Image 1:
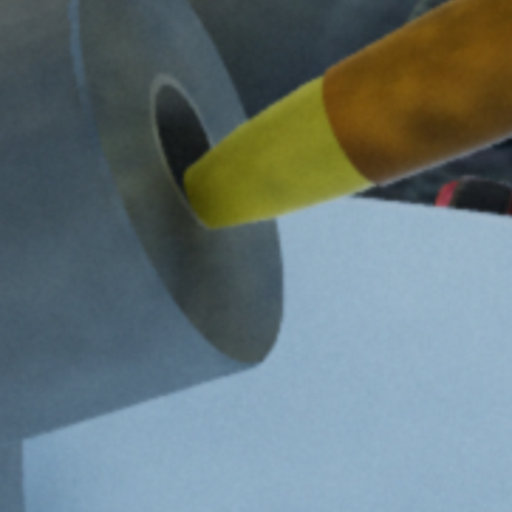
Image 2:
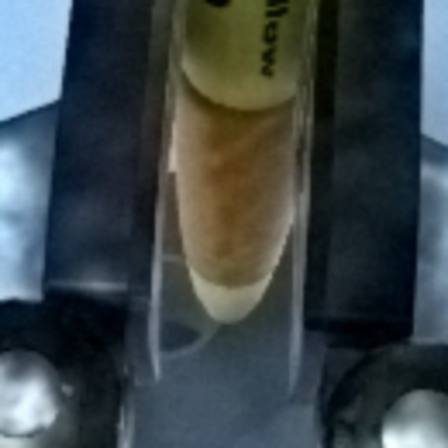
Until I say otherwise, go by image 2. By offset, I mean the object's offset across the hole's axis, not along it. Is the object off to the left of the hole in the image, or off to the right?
It's off to the right.
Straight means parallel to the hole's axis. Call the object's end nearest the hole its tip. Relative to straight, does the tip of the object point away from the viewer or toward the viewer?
away
